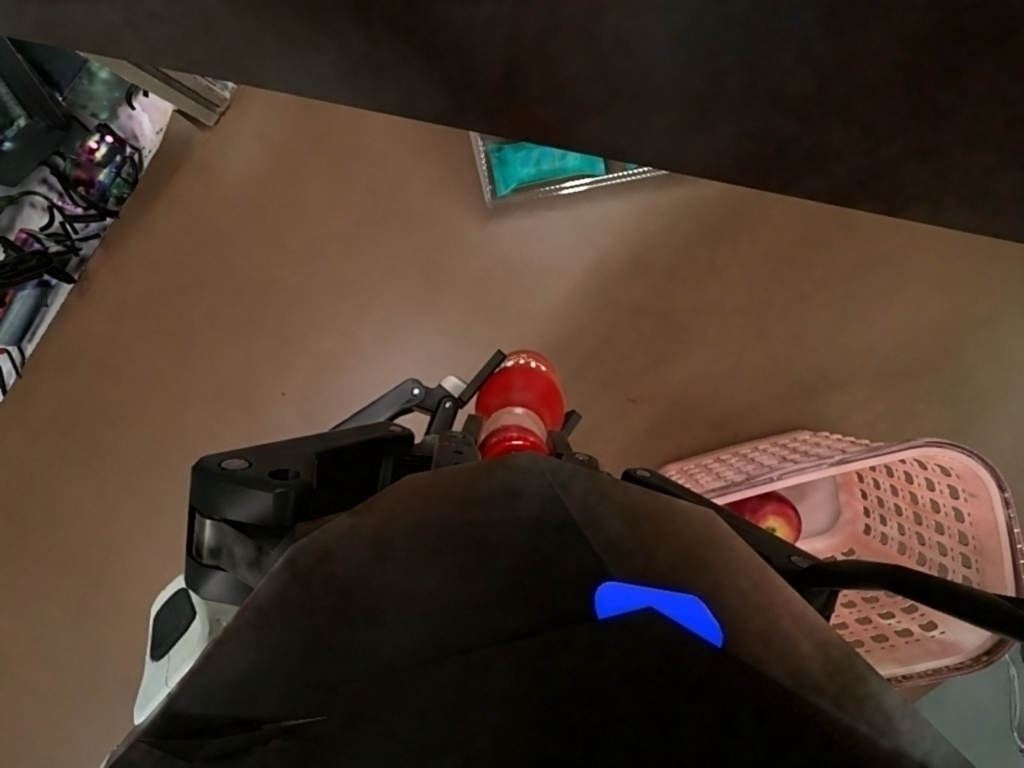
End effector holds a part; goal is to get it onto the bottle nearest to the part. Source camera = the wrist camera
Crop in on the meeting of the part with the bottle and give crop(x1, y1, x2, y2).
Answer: crop(460, 380, 600, 520)
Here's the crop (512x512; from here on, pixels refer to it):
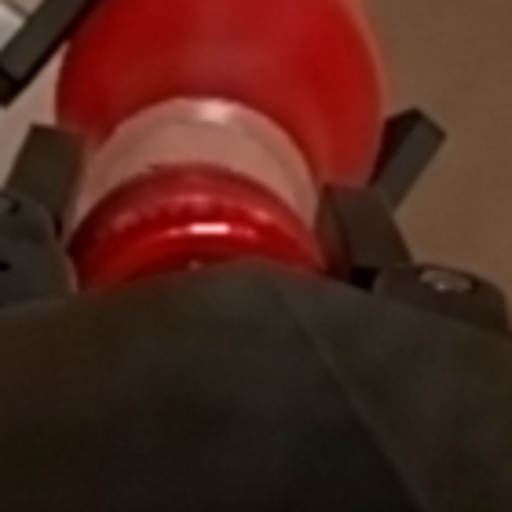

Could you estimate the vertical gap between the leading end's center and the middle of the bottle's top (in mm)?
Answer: 8.8 mm

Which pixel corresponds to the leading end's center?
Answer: [191, 291]

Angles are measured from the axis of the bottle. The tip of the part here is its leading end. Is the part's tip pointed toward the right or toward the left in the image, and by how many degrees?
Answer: Toward the left, 4.6°

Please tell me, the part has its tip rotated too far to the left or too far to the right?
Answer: Too far to the left.

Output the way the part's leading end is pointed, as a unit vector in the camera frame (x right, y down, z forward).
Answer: [-0.02, -0.14, 0.99]

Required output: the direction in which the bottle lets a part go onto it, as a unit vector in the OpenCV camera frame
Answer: [0.07, -0.17, 0.98]

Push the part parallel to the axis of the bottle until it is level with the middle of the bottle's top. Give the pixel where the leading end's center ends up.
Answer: [197, 264]

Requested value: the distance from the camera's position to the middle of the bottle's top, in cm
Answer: 17.8 cm

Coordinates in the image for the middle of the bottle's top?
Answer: [190, 262]

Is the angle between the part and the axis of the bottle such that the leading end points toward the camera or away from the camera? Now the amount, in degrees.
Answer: Away, 2.7°

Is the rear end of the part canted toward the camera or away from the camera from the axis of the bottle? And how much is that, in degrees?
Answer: Toward, 2.7°
